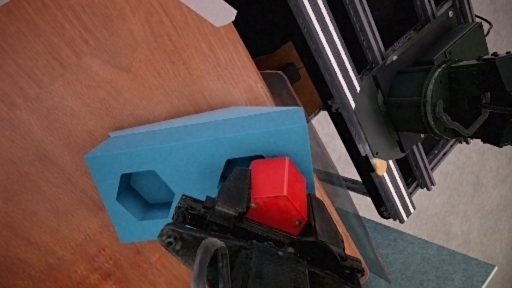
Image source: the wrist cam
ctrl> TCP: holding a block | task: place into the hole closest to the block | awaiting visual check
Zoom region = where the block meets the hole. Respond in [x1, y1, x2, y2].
[190, 50, 400, 260]
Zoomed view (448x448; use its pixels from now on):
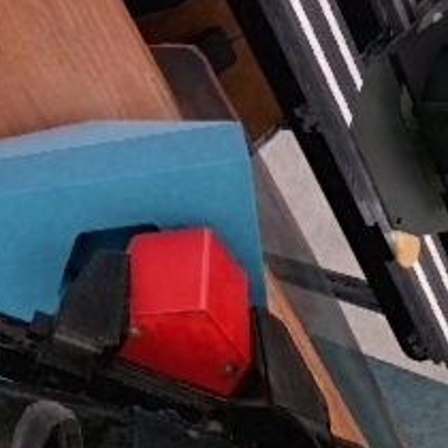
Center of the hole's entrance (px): (126, 284)
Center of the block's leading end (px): (179, 282)
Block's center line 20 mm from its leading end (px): (175, 323)
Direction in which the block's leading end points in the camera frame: [0.11, -0.48, 0.87]
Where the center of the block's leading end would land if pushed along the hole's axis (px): (179, 274)
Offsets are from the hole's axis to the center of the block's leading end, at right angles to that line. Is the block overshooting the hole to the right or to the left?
right
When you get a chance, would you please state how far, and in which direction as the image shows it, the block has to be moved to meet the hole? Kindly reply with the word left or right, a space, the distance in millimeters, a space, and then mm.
left 16.9 mm
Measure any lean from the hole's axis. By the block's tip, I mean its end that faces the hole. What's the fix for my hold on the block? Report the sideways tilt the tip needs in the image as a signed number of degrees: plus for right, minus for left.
-2°
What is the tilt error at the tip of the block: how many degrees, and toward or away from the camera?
6° toward the camera
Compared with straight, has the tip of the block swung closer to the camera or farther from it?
closer
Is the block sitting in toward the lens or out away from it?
in
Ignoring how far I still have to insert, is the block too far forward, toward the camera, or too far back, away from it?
It's too far forward.
